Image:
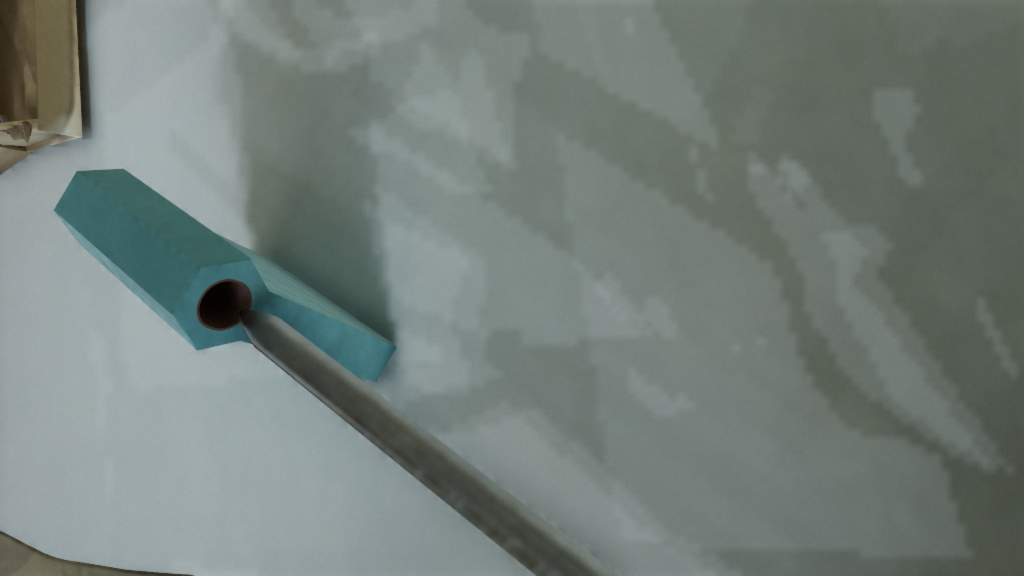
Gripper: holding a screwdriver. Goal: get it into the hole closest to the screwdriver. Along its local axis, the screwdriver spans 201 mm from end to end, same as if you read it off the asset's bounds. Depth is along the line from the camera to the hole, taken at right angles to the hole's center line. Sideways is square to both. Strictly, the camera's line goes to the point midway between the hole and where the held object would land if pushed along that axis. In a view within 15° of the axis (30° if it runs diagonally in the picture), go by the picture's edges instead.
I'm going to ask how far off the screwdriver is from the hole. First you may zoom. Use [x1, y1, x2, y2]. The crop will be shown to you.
[140, 230, 330, 420]
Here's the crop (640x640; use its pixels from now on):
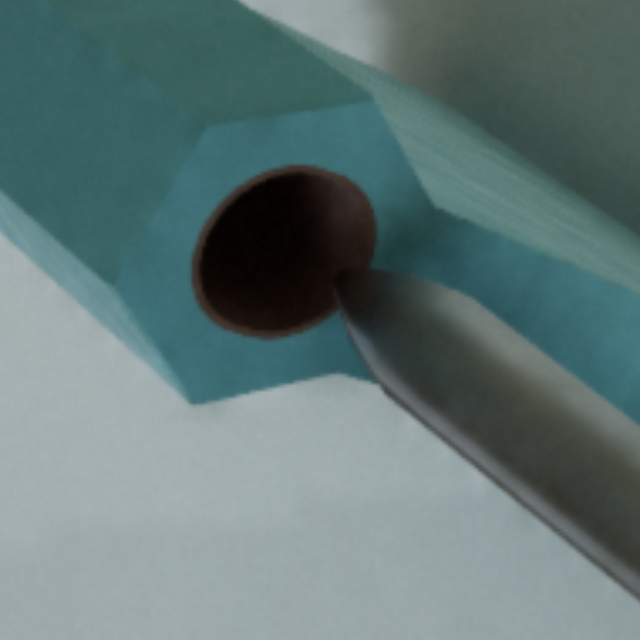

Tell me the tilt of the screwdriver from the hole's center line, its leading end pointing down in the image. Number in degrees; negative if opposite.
0

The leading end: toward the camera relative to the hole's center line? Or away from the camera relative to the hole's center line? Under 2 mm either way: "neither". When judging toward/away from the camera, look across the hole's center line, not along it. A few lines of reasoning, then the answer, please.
Leading end at (345, 279), hole at (286, 252)
Gap along the axis ≈ 0.5 mm
Pushed straight in, it lands at (340, 275)
Its miss has a component of 55.9 px away from the camera
Scale that way ≈ 16.04 px/mm
Offset = 55.9 / 16.04 = 3.5 mm
Final answer: away

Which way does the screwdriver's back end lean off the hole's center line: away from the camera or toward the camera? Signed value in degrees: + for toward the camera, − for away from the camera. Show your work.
If it were straight, the screwdriver would be seen about 40° from end-on
It's seen about 44° from end-on
Its back end leans 44 - 40 = 4° away from the camera, so its leading end points toward the camera
Final answer: -4
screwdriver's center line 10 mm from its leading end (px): (460, 372)
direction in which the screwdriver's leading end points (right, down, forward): [-0.74, -0.43, 0.52]
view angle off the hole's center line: 39°
